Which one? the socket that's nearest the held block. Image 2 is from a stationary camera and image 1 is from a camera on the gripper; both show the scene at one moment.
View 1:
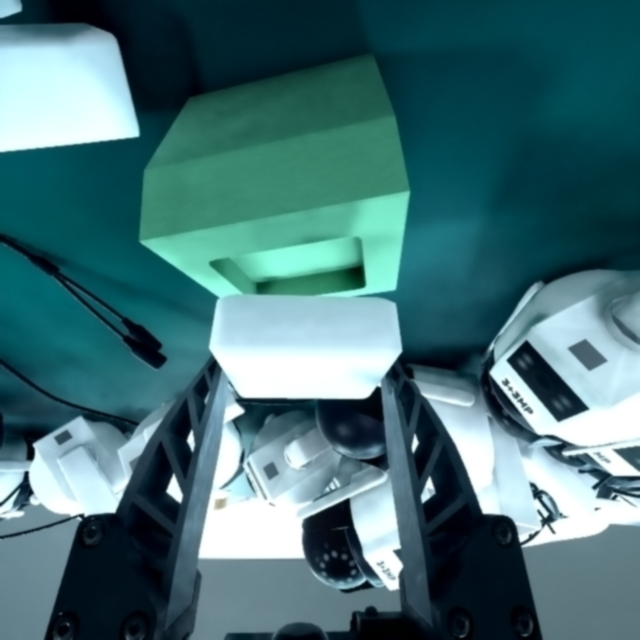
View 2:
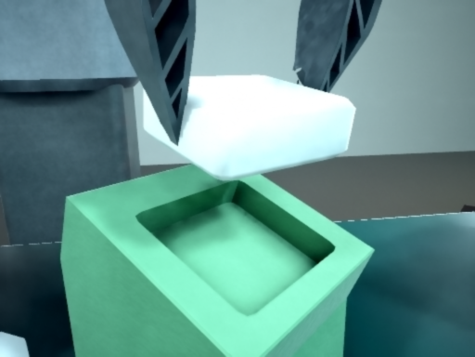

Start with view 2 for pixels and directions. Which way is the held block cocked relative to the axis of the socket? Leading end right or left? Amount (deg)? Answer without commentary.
12.0° right

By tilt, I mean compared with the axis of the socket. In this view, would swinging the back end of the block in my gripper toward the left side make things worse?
Yes

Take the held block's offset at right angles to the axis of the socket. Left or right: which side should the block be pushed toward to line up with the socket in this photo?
right

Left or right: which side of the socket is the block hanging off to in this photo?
left

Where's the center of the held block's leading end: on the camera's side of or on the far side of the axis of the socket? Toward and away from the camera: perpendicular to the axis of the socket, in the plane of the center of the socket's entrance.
Far side

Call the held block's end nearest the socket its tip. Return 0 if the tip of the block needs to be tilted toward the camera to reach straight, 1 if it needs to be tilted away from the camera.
1

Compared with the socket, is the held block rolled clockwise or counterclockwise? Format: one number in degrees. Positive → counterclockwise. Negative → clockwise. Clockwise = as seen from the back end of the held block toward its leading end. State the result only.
-13.6
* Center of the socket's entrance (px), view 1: (297, 276)
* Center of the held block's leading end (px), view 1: (306, 328)
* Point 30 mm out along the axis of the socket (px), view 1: (302, 340)
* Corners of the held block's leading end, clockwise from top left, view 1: (220, 291), (393, 295), (366, 353), (244, 351)
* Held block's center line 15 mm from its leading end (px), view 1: (306, 365)
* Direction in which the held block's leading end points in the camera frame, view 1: [-0.01, -0.88, 0.47]
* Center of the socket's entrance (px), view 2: (241, 232)
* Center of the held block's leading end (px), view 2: (243, 145)
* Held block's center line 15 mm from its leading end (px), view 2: (247, 105)
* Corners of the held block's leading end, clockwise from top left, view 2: (144, 134), (257, 121), (344, 157), (220, 184)
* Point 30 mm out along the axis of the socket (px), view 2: (267, 164)
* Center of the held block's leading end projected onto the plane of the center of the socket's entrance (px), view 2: (223, 208)
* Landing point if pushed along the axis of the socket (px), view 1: (301, 261)
